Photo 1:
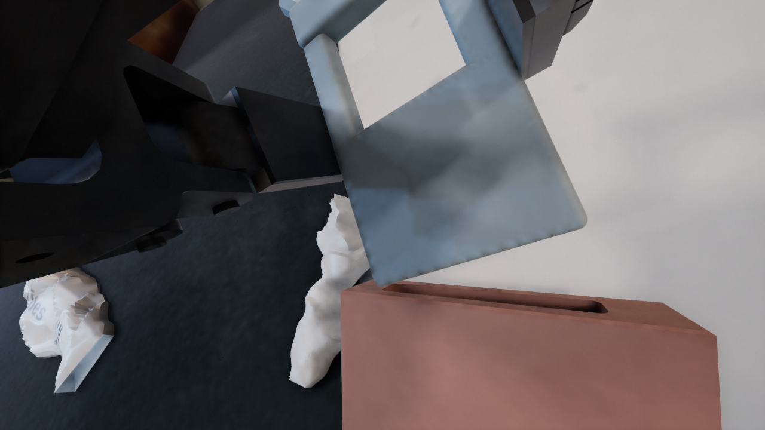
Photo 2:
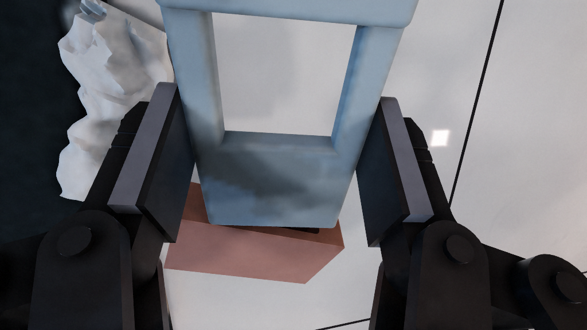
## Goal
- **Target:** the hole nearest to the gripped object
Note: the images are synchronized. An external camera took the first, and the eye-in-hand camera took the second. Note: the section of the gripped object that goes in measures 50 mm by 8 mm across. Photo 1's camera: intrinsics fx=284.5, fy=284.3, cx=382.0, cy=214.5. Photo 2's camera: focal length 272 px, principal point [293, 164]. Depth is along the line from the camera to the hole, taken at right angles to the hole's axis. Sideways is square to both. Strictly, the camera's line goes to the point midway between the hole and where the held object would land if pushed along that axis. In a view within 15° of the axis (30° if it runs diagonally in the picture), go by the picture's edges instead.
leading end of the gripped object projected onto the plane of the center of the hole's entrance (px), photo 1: [468, 303]
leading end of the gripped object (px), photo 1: [467, 261]
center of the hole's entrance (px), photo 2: [267, 214]
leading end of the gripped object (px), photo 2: [273, 219]
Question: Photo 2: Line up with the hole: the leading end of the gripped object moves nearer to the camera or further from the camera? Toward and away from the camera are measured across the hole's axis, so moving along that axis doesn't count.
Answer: further
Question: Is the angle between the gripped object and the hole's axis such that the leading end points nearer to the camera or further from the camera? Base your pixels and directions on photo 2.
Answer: further
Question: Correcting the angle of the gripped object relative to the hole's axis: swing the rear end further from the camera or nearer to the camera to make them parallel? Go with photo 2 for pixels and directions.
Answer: further
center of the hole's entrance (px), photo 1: [478, 295]
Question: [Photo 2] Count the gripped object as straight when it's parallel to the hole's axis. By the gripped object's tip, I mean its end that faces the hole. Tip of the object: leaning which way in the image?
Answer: Right
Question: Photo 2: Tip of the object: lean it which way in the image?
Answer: Left
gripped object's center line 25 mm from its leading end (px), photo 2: [276, 177]
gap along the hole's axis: 10 mm
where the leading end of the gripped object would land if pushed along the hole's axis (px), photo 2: [265, 232]
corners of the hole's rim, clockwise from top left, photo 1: [379, 290], [395, 283], [599, 301], [611, 314]
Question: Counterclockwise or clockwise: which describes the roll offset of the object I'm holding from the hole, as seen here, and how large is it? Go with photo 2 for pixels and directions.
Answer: Clockwise, 3°.
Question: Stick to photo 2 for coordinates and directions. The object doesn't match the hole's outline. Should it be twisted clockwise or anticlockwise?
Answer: anticlockwise
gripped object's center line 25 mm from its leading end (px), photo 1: [431, 164]
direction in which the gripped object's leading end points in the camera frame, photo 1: [0.30, 0.94, -0.18]
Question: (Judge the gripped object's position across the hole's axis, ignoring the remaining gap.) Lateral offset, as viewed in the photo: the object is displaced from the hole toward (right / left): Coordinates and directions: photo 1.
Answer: Left
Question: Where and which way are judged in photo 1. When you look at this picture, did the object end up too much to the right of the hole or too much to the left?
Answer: left
